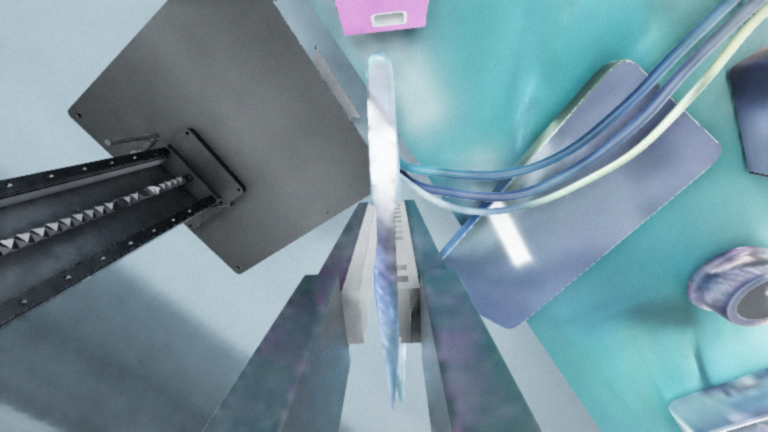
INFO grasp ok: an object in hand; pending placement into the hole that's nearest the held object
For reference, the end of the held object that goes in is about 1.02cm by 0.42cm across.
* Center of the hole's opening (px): (389, 19)
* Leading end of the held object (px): (378, 53)
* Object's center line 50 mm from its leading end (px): (386, 188)
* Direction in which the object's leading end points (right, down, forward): [-0.06, -1.00, 0.00]
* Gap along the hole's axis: 14.7 mm
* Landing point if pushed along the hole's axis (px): (375, 14)
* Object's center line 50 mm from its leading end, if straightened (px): (387, 188)
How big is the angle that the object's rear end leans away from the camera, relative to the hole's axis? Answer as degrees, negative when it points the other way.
-1
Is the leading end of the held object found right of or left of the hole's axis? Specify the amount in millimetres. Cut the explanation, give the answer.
Left, 5.0 mm
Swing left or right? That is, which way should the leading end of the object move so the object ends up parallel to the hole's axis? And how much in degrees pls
Left, 1°
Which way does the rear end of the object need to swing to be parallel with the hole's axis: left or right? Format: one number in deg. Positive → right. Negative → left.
1
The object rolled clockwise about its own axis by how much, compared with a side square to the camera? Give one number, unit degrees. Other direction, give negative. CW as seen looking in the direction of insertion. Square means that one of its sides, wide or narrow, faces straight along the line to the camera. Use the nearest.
-11
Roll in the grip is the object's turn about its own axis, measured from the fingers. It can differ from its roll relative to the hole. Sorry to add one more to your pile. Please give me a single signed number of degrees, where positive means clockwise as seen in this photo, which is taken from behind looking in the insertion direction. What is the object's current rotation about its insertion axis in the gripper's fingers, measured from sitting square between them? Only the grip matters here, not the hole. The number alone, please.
-10
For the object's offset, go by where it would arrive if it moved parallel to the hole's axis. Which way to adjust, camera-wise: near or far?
Far.
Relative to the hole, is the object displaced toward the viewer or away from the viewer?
Toward the viewer
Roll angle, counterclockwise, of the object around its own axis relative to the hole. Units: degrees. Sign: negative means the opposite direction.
9
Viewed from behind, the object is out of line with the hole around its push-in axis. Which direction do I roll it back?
Clockwise
